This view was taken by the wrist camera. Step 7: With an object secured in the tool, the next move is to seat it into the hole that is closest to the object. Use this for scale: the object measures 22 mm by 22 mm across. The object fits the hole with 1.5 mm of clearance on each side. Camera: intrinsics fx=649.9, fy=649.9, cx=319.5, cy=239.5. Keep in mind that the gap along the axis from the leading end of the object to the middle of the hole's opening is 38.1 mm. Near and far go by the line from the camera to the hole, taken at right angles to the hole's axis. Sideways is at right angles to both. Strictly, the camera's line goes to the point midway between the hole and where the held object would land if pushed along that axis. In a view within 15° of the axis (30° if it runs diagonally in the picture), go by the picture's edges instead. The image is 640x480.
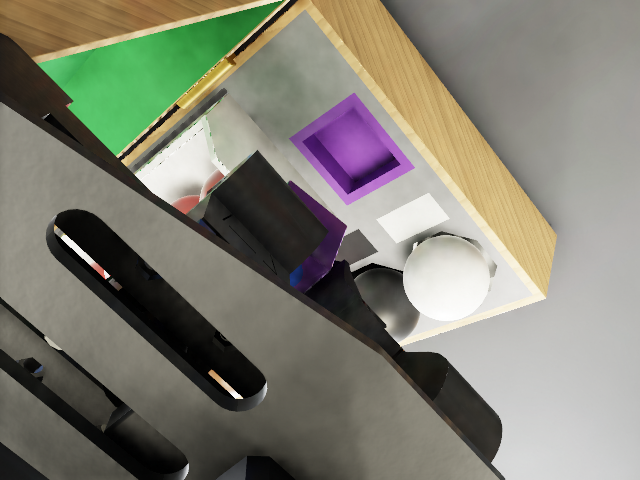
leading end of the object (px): [298, 223]
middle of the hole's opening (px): [350, 152]
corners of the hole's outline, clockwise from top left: [301, 140], [354, 106], [401, 165], [347, 195]
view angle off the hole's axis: 37°
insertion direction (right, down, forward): [0.36, -0.60, 0.71]
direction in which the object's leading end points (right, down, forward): [0.25, -0.57, 0.79]
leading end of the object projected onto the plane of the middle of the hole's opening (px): [341, 158]
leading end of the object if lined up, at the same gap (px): [308, 218]
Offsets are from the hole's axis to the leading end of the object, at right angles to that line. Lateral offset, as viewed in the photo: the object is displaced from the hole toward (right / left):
Left
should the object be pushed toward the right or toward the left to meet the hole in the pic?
toward the right
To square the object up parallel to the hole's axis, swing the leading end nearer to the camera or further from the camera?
nearer
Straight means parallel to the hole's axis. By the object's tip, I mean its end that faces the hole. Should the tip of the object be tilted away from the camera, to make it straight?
No
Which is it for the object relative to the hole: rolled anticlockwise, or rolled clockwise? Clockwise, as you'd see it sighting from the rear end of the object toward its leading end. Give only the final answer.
anticlockwise
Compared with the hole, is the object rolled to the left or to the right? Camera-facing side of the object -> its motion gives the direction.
left
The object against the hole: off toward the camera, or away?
away
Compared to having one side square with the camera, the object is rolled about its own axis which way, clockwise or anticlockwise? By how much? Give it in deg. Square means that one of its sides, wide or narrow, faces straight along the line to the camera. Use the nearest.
15° clockwise
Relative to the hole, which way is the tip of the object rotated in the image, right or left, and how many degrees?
Left, 4 degrees
